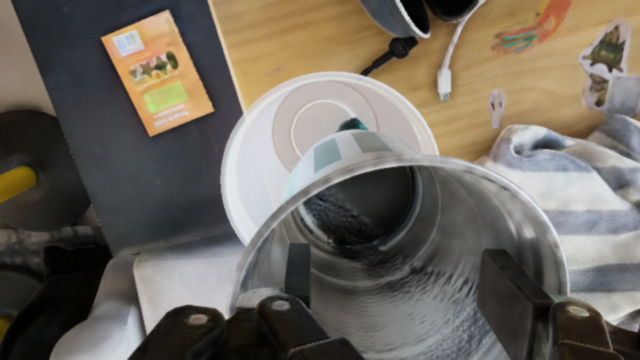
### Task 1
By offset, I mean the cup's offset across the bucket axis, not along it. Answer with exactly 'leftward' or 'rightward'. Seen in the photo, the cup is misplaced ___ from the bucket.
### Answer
rightward
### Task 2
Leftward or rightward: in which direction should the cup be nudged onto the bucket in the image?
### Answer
Leftward
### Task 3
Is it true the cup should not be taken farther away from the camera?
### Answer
Yes
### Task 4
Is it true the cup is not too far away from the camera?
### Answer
No
